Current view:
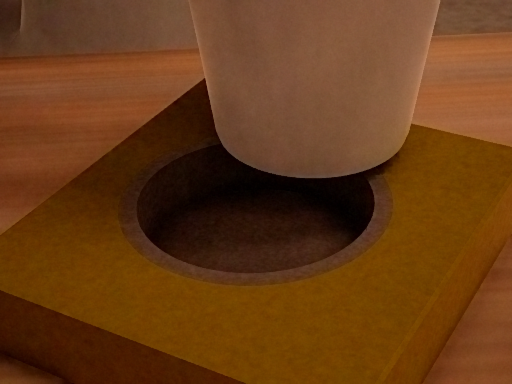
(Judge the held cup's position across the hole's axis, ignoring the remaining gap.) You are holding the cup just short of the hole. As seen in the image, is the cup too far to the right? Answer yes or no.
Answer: Yes

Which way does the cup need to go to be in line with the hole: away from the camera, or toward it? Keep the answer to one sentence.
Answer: It needs to go toward the camera.

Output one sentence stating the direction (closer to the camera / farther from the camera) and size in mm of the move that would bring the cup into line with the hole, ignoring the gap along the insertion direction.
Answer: Move it 33 mm closer to the camera.
